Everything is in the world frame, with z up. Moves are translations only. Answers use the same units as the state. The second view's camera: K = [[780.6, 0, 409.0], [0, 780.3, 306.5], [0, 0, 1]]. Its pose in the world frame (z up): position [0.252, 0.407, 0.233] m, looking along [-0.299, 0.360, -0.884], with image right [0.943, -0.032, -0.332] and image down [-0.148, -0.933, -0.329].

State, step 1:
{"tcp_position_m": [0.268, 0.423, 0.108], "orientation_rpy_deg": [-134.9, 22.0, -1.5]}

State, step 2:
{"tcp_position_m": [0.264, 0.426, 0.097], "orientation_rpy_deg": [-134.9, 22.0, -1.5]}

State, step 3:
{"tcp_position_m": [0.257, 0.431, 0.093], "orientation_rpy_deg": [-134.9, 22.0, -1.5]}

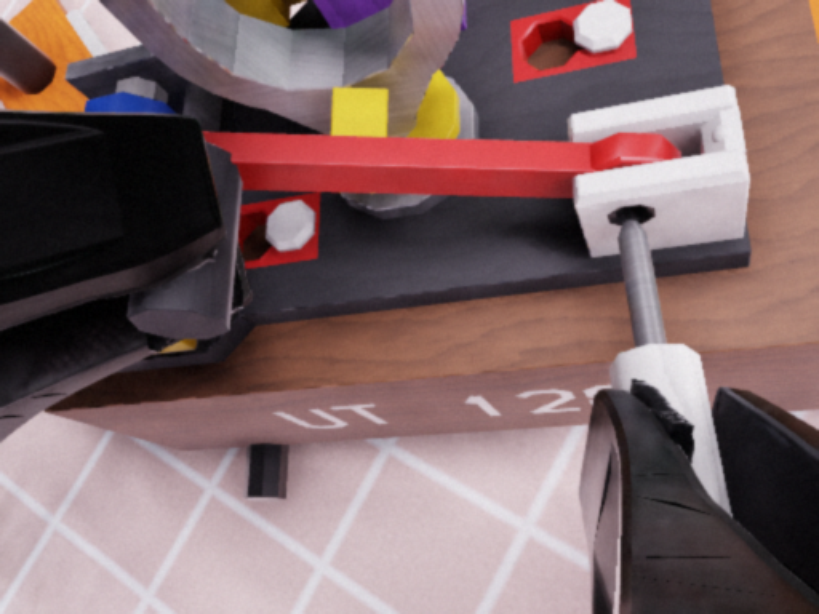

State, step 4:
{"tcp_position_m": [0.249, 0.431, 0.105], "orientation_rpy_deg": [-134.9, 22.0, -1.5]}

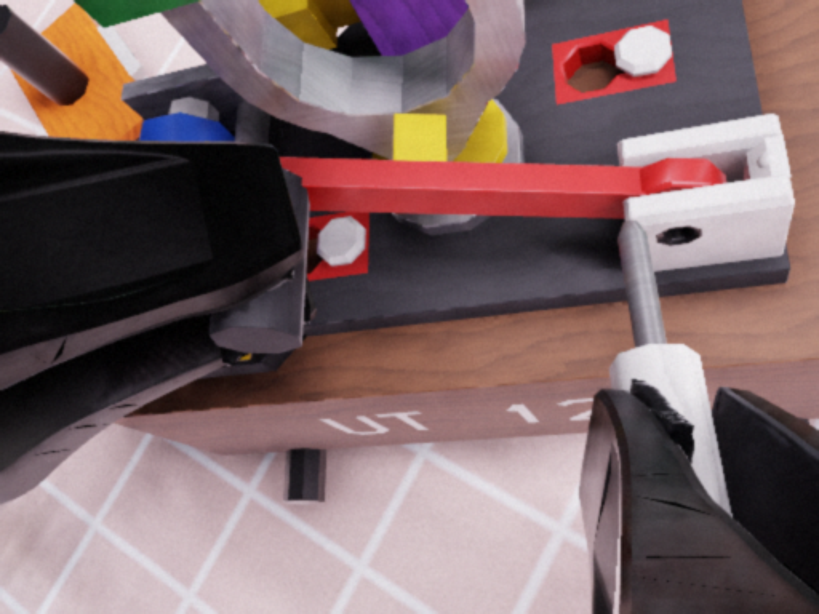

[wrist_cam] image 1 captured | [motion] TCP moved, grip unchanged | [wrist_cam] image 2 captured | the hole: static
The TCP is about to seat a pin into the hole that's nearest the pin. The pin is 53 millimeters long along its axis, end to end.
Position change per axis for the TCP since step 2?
[-0.015, 0.005, 0.008]
